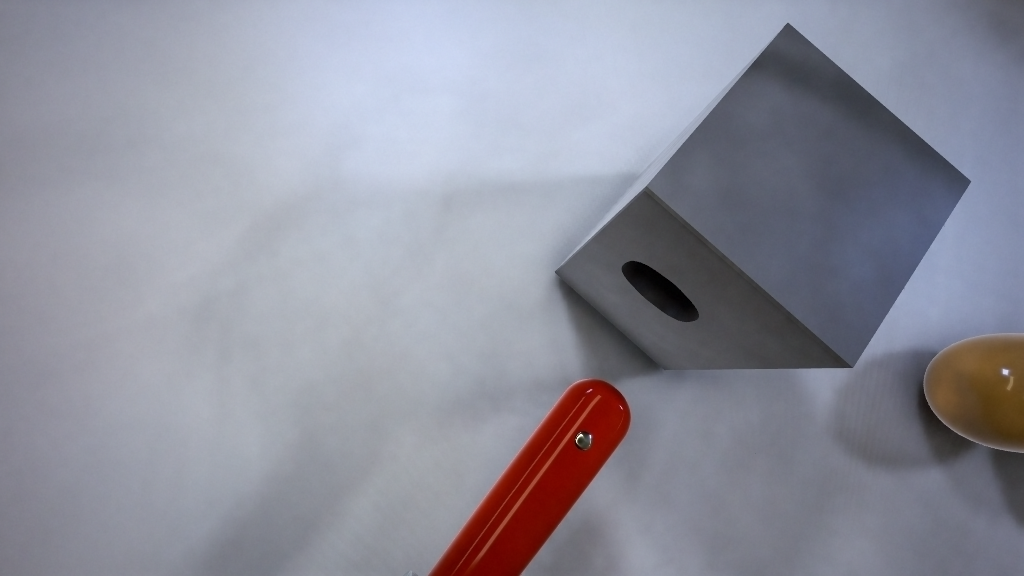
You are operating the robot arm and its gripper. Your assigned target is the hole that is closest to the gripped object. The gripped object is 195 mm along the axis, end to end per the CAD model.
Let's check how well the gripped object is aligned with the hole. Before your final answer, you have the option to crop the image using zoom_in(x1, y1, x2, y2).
zoom_in(290, 46, 820, 576)
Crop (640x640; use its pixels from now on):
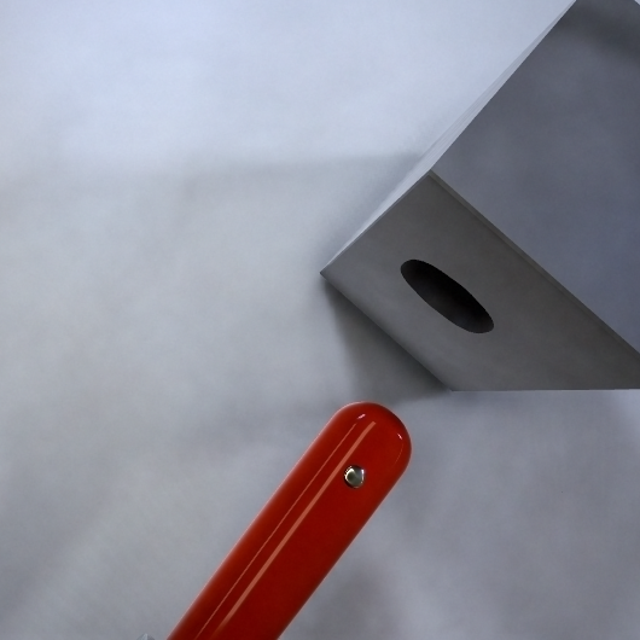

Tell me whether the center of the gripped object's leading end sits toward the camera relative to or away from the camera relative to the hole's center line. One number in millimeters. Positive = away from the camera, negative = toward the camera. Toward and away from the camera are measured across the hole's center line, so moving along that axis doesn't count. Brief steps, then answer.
Leading end at x=391, y=412, hole at x=445, y=297
Gap along the axis ≈ 28.7 mm
Pushed straight in, it lands at x=464, y=318
Its miss has a component of 6.2 px away from the camera
Scale that way ≈ 1.73 px/mm
Offset = 6.2 / 1.73 = 3.6 mm
Answer: 3.6

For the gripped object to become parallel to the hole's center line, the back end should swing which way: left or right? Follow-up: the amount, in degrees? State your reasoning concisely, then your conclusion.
Leading end at x=391, y=412
50 mm back along its center line: x=246, y=603
If it were straight, that would be at x=244, y=602
The difference has a component of 2.4 px right
At about 5.16 px/mm, that's 2.4 / 5.16 = 0.5 mm
Its back end leans asin(0.5 / 50) = 1° that way, so its leading end points left
Answer: Left, 1 degree

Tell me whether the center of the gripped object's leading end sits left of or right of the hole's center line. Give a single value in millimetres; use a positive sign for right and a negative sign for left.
6.4

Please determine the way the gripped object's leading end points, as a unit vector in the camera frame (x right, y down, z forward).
[0.64, -0.73, 0.22]

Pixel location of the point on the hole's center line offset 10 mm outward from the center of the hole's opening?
x=420, y=328

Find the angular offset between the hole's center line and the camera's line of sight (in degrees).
66 degrees

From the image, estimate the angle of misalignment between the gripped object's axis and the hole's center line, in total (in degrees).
1 degree
